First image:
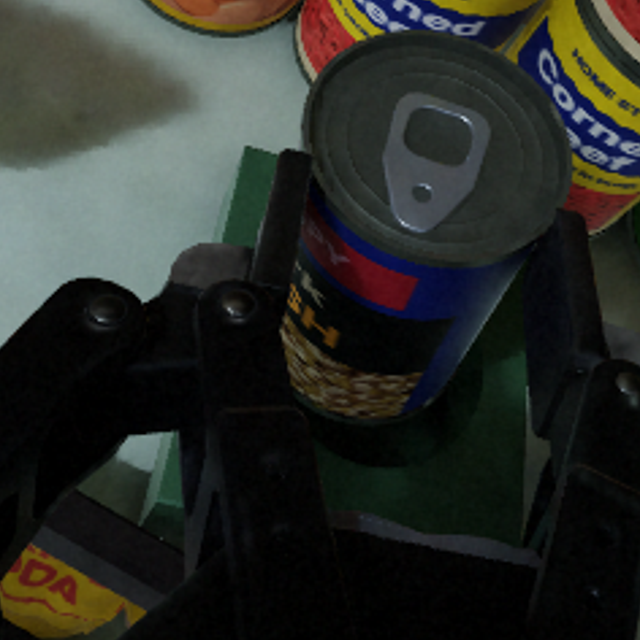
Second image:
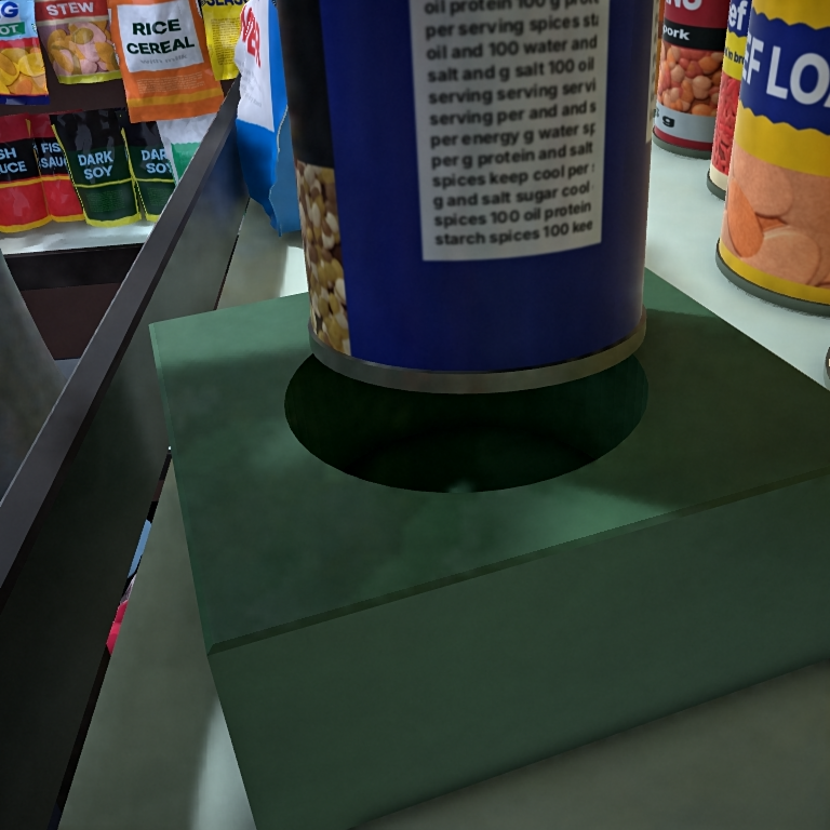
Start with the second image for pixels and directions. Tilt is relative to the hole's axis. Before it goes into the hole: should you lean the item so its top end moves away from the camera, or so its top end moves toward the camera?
toward
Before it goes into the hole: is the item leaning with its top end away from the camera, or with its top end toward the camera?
away
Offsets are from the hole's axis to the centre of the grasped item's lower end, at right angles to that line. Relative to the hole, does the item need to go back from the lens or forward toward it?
Forward toward the lens, 8.5 mm.
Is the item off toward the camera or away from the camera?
away from the camera
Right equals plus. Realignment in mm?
-2.2 mm
